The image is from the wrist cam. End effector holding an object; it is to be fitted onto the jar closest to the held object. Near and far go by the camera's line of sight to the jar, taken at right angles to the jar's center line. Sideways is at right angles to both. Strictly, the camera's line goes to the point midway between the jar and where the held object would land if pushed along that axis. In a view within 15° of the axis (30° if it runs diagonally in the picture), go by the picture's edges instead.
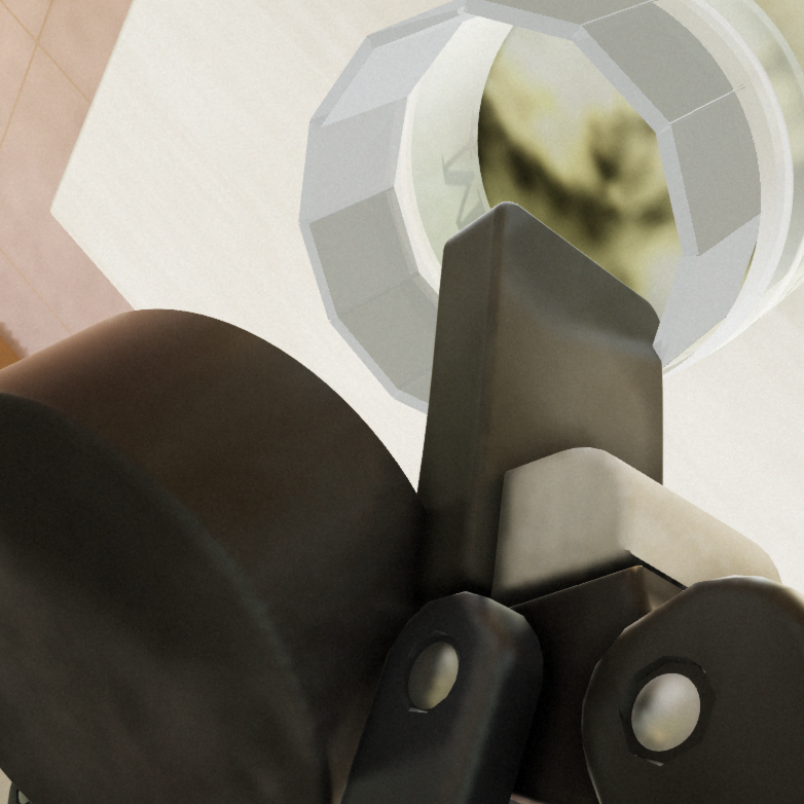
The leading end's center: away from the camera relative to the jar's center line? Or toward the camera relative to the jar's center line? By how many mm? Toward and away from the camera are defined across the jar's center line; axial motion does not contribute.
Away, 18.3 mm

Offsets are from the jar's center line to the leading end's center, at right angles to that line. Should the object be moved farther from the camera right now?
No

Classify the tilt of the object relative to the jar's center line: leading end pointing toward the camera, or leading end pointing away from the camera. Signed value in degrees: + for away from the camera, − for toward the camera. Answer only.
1

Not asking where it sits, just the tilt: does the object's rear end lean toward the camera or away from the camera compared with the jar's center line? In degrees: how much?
Toward, 1°

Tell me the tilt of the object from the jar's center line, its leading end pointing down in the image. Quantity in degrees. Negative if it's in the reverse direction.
-2

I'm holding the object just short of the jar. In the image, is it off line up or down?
down

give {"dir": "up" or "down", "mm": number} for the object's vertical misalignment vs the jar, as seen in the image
{"dir": "down", "mm": 13.7}

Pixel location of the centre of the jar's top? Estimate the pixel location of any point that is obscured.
x=473, y=238

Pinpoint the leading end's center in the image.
x=229, y=558

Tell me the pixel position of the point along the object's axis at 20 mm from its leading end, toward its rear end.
x=74, y=675

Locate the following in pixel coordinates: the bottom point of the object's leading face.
x=373, y=780

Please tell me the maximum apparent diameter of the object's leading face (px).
540 px

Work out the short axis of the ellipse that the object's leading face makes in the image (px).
337 px

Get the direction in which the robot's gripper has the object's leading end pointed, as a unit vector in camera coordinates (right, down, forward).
[0.63, -0.44, 0.64]

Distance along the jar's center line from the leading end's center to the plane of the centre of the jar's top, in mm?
31.4 mm

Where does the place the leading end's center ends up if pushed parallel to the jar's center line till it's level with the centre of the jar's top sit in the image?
x=419, y=428

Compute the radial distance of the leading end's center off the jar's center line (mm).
22.9 mm
